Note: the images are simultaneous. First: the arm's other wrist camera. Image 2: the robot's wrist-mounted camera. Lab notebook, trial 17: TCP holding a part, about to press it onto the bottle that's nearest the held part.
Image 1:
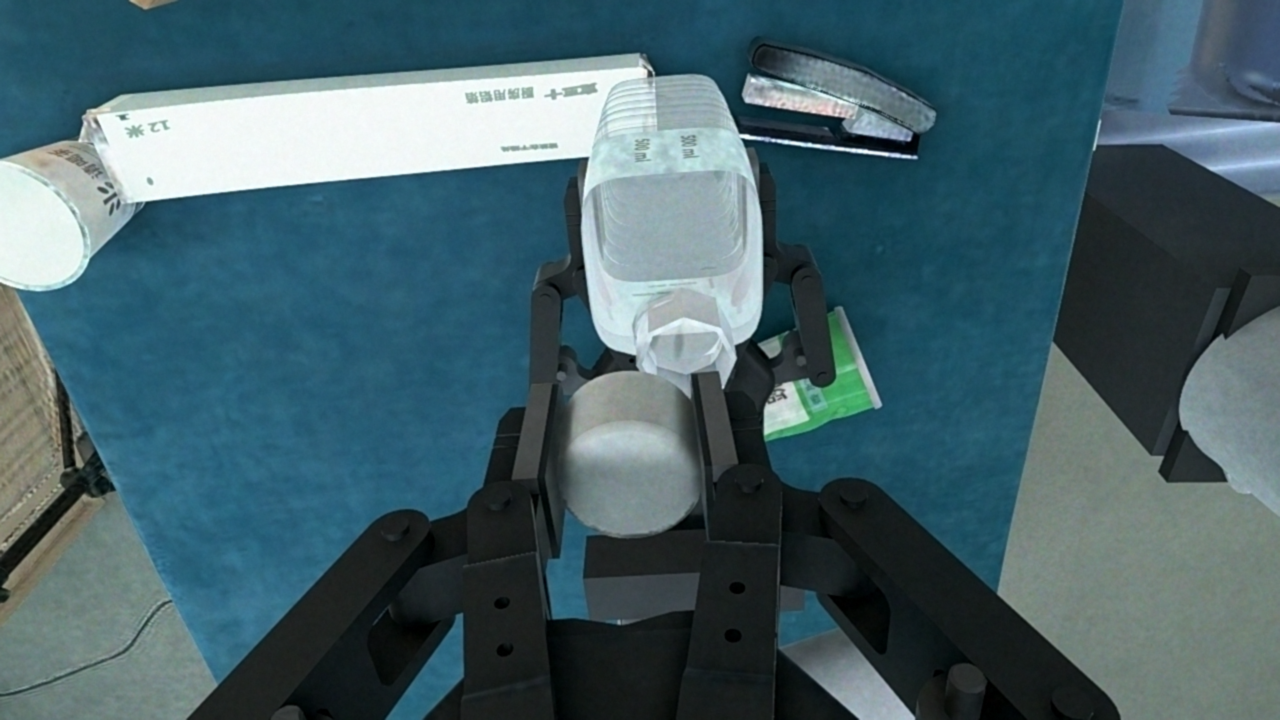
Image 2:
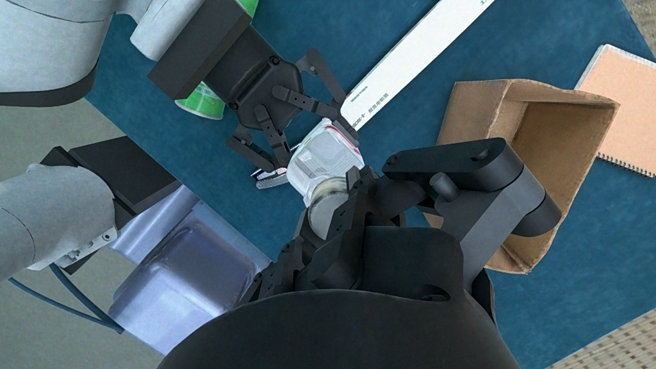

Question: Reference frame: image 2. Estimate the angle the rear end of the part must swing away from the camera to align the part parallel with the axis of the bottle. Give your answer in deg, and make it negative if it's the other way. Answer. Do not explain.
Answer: -0.5
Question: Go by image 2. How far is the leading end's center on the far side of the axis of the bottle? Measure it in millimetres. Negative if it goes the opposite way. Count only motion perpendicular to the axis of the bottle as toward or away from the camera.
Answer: -10
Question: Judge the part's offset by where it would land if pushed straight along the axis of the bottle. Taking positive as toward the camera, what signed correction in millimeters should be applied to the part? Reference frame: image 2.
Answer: -10 mm
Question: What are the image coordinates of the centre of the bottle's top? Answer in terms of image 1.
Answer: (686, 362)
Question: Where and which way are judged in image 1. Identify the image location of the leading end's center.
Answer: (629, 428)
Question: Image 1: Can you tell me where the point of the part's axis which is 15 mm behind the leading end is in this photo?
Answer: (629, 468)
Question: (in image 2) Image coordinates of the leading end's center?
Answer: (337, 202)
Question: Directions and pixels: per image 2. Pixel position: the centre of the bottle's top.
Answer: (322, 200)
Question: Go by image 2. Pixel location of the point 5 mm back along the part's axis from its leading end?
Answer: (337, 205)
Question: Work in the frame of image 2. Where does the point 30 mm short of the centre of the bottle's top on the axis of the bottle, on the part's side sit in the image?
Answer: (320, 218)
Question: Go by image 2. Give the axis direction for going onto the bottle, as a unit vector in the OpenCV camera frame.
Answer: [0.02, -0.32, 0.95]
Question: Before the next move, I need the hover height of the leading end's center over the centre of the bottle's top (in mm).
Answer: 29
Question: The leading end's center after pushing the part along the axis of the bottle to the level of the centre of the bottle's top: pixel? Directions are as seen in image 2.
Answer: (337, 186)
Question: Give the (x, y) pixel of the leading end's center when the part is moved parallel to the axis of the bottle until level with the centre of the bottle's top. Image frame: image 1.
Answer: (631, 365)
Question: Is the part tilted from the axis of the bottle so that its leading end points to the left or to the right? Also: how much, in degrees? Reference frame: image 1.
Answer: 0.9 deg left
